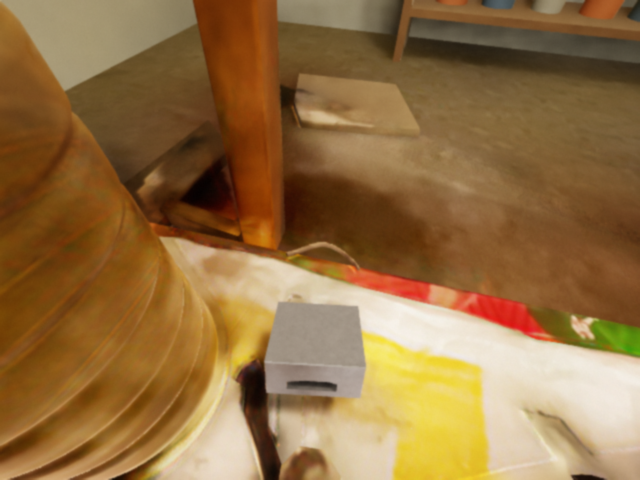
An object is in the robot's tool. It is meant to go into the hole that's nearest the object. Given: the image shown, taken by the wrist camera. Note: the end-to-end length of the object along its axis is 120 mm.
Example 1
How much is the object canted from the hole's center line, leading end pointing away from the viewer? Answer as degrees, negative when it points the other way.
22
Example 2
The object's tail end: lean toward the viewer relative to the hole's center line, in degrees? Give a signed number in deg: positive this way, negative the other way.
22
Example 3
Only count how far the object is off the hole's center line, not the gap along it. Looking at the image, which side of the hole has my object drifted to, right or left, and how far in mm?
Right, 1 mm
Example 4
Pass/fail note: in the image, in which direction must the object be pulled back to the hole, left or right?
Left
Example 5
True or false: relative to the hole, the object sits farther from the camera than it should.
False
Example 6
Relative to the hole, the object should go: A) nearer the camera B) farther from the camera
B
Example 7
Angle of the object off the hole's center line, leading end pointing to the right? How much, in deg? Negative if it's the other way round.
-1
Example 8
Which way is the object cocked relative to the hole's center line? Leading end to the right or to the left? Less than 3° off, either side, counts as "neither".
neither
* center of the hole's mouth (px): (311,385)
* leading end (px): (310,449)
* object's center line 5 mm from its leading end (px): (310,463)
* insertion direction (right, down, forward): [0.03, -0.47, 0.88]
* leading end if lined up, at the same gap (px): (307,451)
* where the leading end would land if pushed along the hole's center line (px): (313,384)
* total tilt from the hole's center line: 22°
